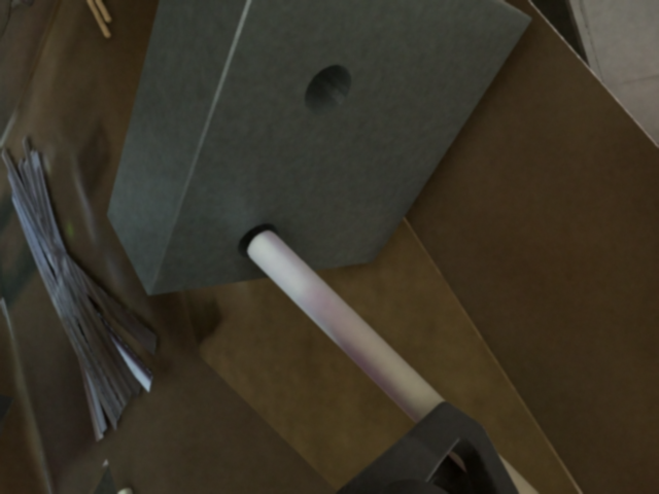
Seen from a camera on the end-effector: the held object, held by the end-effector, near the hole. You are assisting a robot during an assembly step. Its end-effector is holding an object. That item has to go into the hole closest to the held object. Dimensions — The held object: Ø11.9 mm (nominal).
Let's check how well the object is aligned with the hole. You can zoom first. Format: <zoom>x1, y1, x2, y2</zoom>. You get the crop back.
<zoom>160, 160, 330, 330</zoom>
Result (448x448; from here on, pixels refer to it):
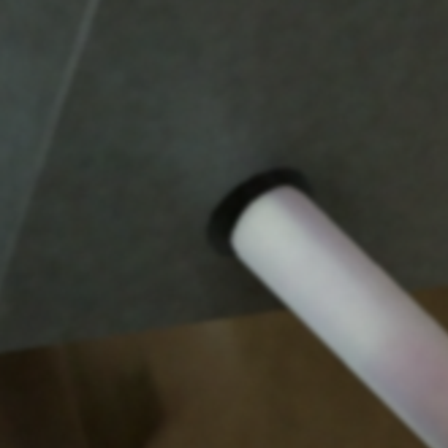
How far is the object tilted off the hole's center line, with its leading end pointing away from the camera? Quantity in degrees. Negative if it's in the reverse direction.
-10
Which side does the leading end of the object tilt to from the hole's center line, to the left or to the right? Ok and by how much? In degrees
9° left
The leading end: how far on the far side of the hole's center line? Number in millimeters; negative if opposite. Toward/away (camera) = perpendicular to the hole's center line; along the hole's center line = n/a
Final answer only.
-1.9
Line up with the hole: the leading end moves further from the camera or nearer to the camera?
further
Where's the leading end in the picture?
(260, 214)
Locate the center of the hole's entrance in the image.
(260, 213)
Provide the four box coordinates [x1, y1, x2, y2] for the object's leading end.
[227, 181, 292, 246]
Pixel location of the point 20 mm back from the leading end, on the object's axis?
(360, 313)
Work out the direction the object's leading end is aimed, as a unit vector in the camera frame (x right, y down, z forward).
[-0.69, -0.64, 0.33]
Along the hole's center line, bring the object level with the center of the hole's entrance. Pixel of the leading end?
(255, 207)
